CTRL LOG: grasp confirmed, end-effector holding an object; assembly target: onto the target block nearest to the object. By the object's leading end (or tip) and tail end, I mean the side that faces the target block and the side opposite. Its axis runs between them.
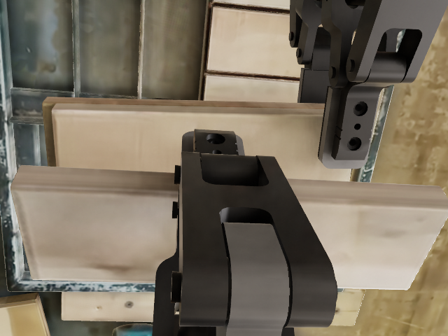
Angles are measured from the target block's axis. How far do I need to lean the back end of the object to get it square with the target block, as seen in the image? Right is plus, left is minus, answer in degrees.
8.4°

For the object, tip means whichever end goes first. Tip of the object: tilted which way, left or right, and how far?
8.4° to the right

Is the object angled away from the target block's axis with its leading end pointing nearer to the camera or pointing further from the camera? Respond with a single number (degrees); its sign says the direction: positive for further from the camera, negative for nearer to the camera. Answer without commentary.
-13.8

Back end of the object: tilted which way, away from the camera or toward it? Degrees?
Away from the camera, 13.8°

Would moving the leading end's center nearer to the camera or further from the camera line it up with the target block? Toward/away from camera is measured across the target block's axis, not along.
nearer

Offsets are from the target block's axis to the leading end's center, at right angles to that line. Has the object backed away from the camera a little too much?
Yes

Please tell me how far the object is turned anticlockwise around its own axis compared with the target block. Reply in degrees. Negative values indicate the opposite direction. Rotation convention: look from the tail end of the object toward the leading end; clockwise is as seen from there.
-1.1

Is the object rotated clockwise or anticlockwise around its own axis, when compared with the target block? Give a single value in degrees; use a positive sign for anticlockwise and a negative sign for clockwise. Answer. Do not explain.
-1.1

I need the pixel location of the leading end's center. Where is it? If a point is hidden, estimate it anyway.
[232, 221]

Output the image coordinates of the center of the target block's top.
[211, 159]

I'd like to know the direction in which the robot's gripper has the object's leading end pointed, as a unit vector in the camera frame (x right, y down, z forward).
[-0.04, -0.62, 0.78]

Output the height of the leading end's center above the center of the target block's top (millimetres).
56.1 mm

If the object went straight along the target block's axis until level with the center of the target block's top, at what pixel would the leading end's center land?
[215, 165]

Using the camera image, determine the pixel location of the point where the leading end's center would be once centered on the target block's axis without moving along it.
[226, 214]
